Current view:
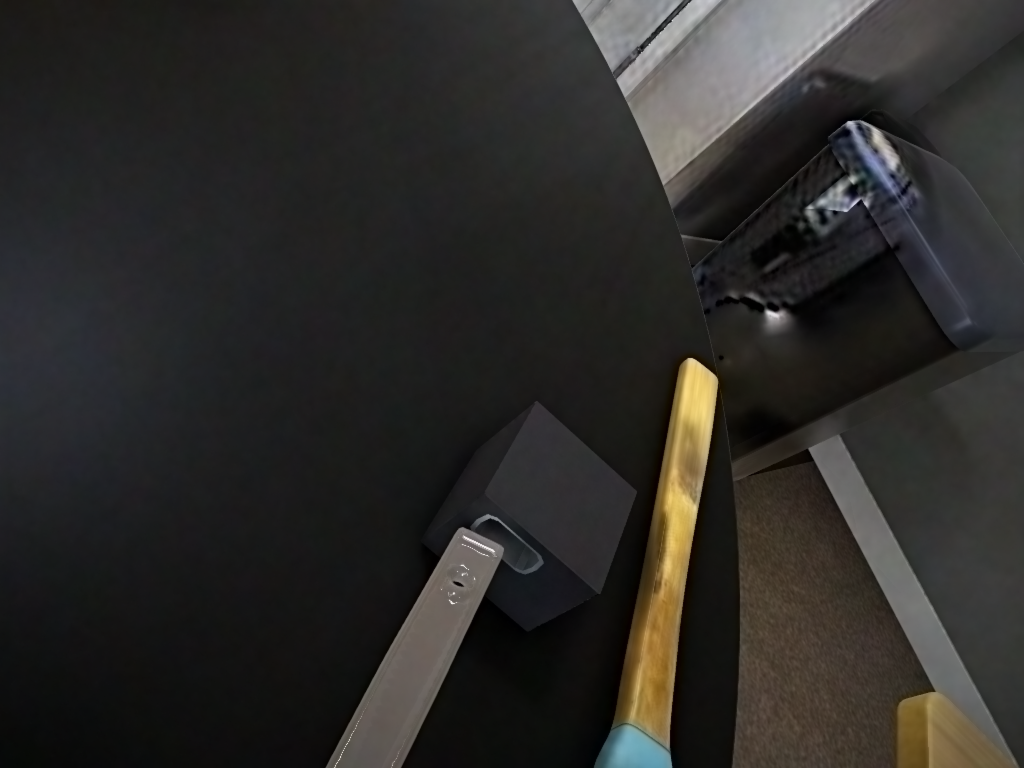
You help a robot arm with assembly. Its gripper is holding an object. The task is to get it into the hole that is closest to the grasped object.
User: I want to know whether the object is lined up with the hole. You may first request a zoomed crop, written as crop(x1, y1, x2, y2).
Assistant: crop(350, 480, 580, 710)
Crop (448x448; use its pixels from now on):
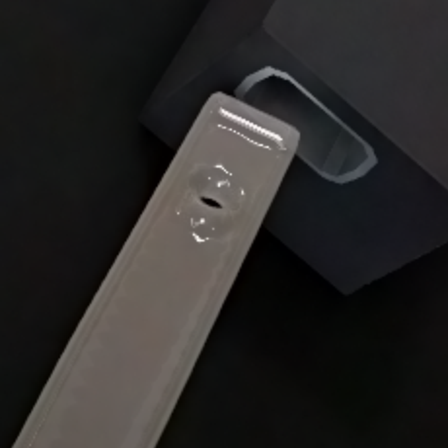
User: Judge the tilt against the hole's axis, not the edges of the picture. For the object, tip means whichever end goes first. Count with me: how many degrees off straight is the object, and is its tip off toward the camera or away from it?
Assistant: 7.2 degrees, away from the camera.
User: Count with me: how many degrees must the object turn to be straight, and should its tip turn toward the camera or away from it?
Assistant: 7.2 degrees, toward the camera.
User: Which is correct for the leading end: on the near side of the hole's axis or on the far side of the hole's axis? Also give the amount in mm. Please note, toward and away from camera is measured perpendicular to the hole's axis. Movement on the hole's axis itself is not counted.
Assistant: 0.1 mm to the near side
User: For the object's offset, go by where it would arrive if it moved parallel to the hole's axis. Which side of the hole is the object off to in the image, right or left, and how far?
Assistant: Left, 7.6 mm
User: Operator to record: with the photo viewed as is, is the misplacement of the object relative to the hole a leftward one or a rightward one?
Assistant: Leftward
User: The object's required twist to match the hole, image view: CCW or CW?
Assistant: CW
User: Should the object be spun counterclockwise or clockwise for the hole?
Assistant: Clockwise
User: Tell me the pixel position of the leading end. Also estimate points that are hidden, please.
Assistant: (255, 117)
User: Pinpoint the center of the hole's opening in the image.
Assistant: (305, 126)
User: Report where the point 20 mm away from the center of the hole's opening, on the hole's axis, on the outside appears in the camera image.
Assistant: (257, 220)
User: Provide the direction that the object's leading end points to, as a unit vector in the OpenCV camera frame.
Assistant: [0.30, -0.46, 0.83]
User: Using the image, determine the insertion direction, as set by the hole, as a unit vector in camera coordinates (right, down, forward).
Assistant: [0.35, -0.55, 0.76]
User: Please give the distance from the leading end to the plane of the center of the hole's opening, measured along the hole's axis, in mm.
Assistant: 3.1
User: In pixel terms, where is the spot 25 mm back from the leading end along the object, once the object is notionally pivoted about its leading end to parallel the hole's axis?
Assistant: (190, 237)
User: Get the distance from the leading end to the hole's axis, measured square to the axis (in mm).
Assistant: 7.6
